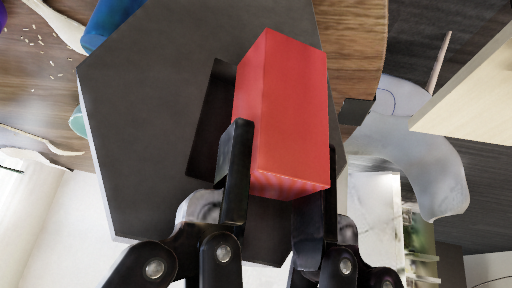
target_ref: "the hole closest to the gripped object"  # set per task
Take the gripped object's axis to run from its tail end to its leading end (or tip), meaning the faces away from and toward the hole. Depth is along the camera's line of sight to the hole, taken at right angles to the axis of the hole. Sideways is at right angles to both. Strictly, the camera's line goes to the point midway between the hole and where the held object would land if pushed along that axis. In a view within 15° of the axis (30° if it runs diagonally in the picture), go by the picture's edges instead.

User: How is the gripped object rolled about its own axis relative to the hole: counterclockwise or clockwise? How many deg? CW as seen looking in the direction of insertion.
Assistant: 5° counterclockwise
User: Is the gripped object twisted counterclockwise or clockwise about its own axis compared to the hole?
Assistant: counterclockwise
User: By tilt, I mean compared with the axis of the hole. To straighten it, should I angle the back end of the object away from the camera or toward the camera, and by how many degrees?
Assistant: Toward the camera, 2 degrees
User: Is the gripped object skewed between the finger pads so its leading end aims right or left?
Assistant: left
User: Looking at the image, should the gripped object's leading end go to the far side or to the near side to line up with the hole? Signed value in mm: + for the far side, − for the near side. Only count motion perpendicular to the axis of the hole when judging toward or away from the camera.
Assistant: -2.2
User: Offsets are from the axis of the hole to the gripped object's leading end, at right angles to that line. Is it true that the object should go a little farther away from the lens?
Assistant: No
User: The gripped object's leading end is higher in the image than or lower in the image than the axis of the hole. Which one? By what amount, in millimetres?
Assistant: 11.4 mm lower
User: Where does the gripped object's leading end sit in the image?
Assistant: (261, 130)
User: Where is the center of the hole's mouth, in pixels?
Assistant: (233, 122)
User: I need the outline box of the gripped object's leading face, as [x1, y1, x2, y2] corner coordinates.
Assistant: [223, 65, 290, 201]
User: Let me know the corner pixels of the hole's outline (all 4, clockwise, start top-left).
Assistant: (214, 57), (271, 80), (253, 194), (184, 175)
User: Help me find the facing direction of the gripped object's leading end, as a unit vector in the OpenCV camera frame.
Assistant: [-0.45, 0.33, 0.83]
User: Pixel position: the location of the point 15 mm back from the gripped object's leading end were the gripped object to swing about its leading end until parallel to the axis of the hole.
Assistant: (277, 117)
